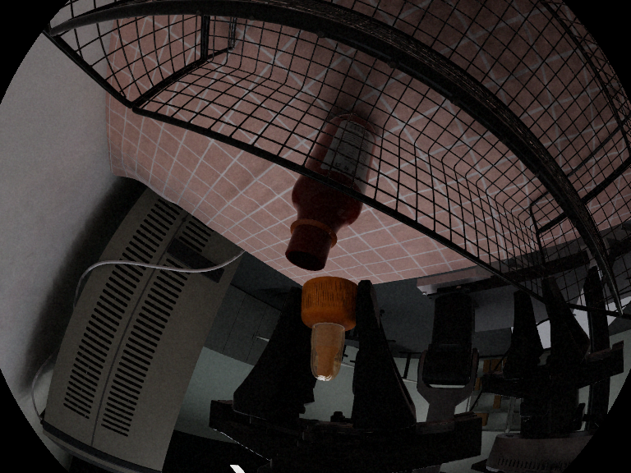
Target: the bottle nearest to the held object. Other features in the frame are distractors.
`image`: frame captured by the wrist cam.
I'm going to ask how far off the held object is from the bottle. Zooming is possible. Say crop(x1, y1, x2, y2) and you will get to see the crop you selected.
crop(230, 210, 450, 430)
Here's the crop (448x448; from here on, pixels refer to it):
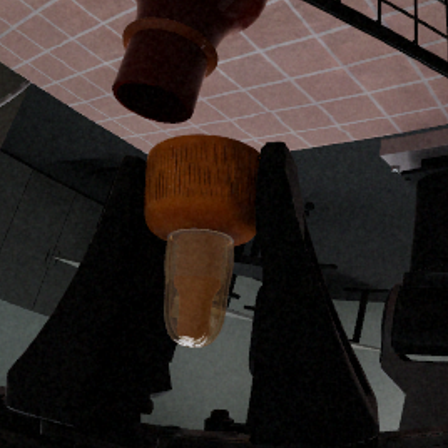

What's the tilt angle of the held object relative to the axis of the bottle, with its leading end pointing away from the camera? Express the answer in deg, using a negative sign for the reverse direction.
7.8

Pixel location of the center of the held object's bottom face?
(206, 163)

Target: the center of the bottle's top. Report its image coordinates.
(151, 103)

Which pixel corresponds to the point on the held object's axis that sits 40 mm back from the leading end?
(193, 308)

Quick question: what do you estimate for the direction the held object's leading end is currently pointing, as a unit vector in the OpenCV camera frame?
[0.11, -0.77, 0.63]

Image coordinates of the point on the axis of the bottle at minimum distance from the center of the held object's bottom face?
(137, 142)

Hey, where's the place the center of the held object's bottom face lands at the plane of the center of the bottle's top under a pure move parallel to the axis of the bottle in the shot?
(217, 122)
